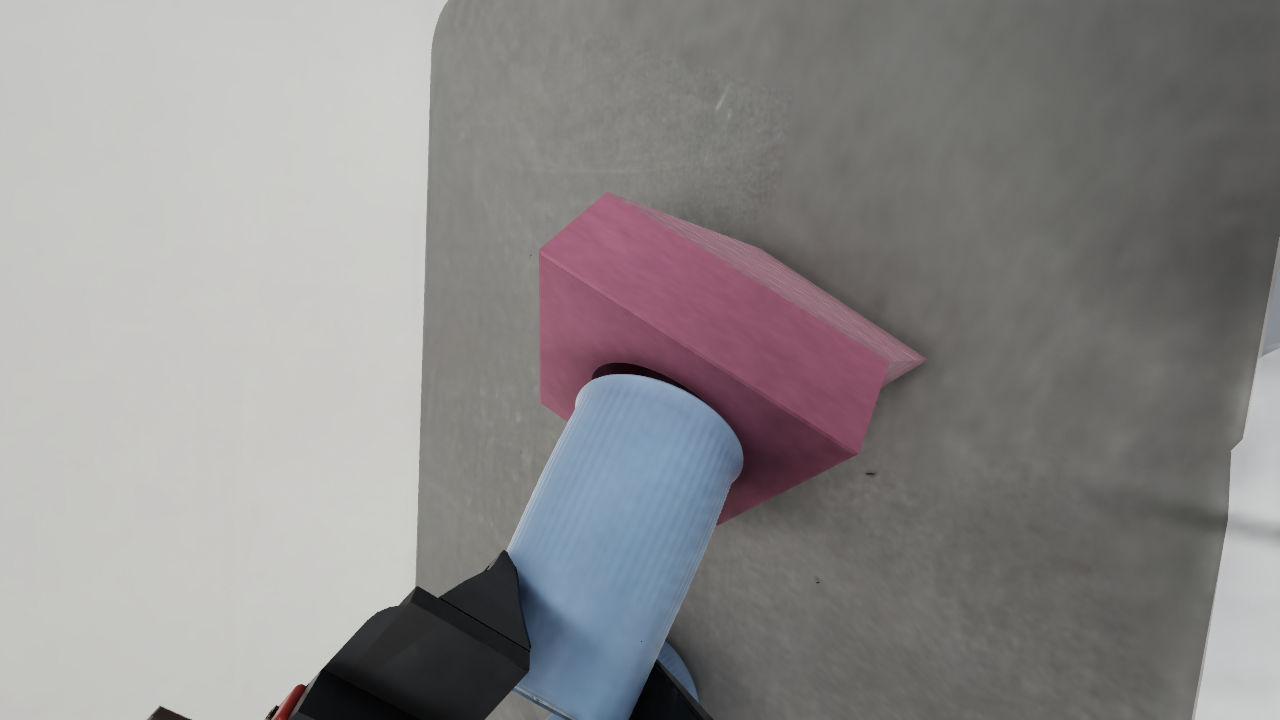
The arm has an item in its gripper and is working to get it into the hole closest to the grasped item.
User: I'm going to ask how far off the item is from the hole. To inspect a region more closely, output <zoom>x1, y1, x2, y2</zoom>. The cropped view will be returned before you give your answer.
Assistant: <zoom>300, 120, 900, 720</zoom>
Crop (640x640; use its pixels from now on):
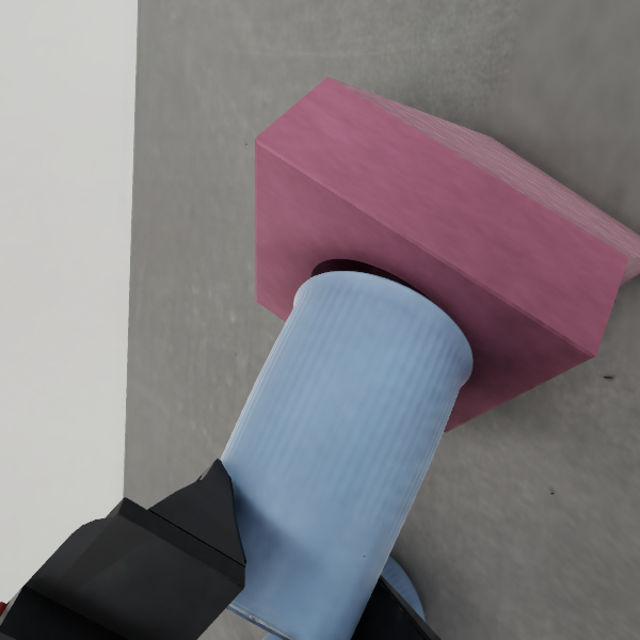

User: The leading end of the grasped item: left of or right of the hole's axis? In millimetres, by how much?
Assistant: Right, 0.4 mm

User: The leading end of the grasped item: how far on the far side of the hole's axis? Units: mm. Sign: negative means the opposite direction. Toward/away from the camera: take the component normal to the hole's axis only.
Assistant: -5.5

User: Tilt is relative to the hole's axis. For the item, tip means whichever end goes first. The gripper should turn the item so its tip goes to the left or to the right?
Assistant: So the tip goes to the right.

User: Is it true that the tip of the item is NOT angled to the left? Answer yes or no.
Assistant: no

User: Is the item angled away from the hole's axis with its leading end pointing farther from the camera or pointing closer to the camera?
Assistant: Farther

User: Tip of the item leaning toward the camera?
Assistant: No
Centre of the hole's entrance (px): (385, 326)
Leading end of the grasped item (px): (379, 338)
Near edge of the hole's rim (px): (412, 285)
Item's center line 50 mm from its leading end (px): (332, 441)
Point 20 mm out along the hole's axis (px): (363, 360)
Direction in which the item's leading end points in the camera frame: [0.37, -0.67, 0.64]
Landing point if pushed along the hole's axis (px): (389, 322)
